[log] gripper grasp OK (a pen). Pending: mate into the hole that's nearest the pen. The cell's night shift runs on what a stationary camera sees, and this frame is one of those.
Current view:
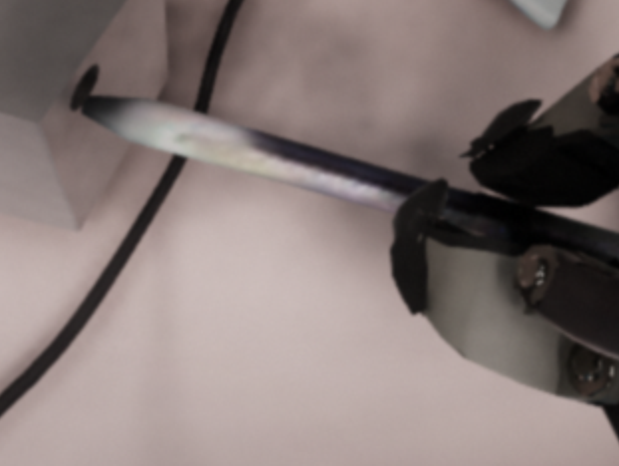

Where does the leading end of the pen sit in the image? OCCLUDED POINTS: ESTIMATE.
x=87, y=104
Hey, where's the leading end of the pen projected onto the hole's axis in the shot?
x=90, y=89
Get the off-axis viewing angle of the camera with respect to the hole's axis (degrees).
71
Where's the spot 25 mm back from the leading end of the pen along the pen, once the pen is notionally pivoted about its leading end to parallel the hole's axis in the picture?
x=214, y=143
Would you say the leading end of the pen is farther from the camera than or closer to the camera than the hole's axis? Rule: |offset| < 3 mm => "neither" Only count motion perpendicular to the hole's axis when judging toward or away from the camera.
neither
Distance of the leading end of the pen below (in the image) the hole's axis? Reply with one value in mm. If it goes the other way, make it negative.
+3.2
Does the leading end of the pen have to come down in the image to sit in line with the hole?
No
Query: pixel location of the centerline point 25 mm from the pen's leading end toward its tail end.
x=212, y=139
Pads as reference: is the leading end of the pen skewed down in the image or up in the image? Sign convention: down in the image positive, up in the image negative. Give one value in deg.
+1
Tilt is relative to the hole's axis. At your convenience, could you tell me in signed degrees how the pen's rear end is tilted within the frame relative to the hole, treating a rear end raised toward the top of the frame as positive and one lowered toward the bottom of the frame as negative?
+2°
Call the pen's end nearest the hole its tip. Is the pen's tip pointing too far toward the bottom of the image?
Yes
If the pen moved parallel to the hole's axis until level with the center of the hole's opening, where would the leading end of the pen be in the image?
x=81, y=102
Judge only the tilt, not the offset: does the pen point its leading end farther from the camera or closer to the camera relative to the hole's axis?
Farther
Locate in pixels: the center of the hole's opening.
x=85, y=87
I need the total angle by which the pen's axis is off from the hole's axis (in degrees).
6
